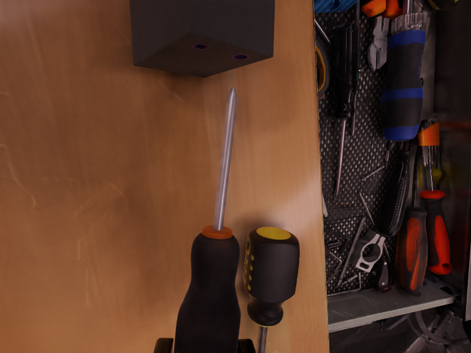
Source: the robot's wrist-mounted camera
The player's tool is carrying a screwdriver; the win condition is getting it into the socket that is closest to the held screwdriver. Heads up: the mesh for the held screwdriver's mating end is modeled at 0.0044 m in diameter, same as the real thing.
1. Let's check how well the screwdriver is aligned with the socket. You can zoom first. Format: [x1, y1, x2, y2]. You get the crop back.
[140, 0, 290, 150]
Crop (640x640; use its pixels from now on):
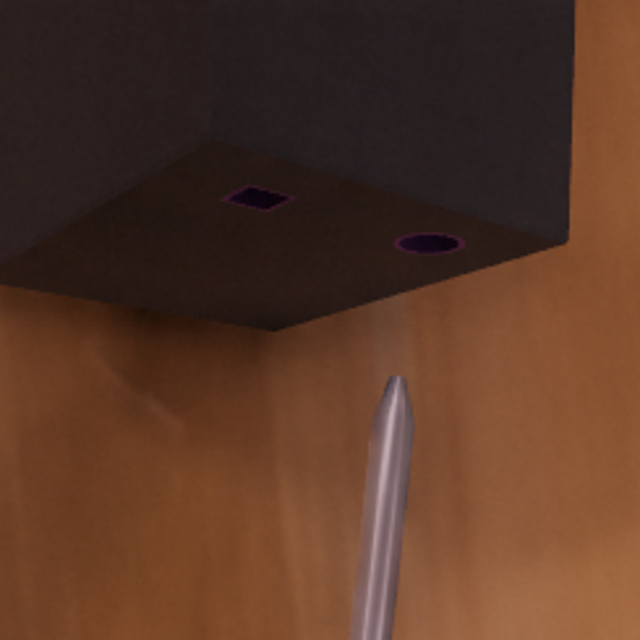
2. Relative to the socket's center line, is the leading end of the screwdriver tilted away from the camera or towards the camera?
Away
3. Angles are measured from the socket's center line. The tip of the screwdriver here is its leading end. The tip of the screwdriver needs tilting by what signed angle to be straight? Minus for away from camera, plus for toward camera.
+6.8°
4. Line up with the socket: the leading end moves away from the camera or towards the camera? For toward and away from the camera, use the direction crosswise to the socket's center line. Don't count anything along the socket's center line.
Away
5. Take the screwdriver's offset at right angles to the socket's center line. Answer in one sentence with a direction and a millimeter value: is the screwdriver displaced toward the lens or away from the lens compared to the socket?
It is displaced 5.3 mm toward the lens.
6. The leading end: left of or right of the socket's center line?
Left
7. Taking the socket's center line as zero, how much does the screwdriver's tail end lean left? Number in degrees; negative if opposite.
5.9
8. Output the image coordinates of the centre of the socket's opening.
[428, 244]
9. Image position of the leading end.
[397, 377]
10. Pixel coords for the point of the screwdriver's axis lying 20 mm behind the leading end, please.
[376, 576]
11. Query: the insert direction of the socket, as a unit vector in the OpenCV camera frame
[0.01, -0.99, -0.17]
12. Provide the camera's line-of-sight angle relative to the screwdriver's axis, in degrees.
73.8 degrees
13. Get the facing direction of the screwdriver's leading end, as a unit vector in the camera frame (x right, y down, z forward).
[0.11, -0.99, -0.06]
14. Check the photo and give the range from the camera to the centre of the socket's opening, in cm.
12.1 cm
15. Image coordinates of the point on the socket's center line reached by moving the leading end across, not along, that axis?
[427, 386]
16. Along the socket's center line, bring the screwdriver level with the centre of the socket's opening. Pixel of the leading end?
[398, 227]
